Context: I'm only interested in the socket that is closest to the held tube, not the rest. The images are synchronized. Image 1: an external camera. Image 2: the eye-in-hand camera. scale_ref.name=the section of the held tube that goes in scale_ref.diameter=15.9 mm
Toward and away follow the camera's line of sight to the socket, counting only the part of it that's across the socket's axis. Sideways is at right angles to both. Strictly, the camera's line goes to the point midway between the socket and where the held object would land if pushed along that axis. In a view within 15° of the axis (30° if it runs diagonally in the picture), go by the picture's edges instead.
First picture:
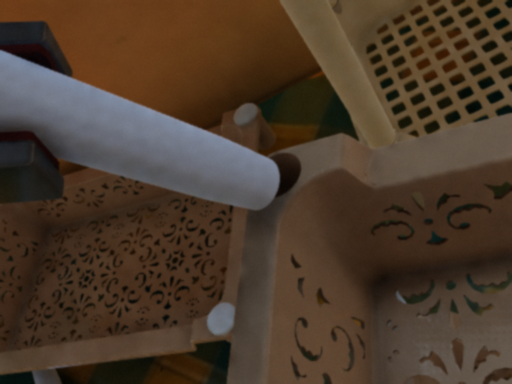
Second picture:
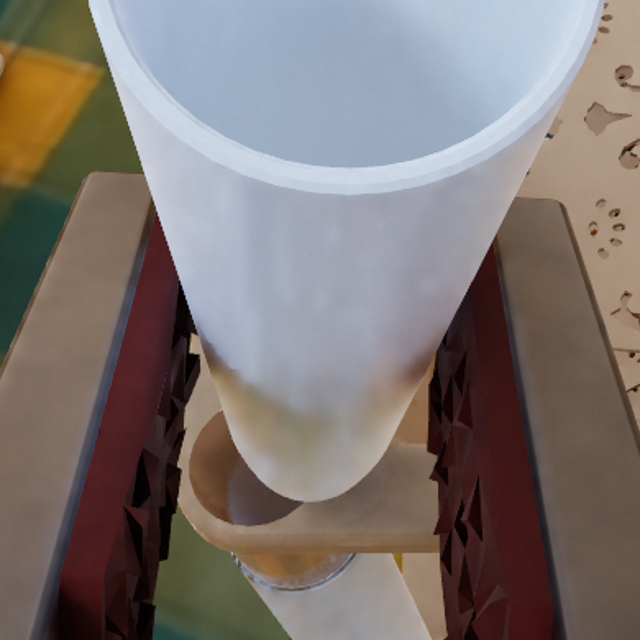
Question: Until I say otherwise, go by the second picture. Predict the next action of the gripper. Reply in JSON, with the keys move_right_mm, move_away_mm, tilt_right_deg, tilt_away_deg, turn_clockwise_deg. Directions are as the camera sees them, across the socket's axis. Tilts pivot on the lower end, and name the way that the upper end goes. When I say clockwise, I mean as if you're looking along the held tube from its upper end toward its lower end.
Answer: {"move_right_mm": -6.8, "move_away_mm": 4.4, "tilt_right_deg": -3, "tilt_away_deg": 22, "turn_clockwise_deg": 0}
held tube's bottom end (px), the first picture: (261,184)
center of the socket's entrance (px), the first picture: (276,175)
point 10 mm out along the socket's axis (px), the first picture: (260,156)
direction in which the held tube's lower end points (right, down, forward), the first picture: [0.72, 0.23, 0.65]
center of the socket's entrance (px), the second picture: (256,459)
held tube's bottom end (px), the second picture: (309,432)
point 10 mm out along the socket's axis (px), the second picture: (234,421)
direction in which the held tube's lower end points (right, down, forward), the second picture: [-0.01, 0.31, 0.95]
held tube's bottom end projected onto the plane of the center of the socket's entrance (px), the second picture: (323,461)
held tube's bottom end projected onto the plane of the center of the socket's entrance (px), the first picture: (273,198)
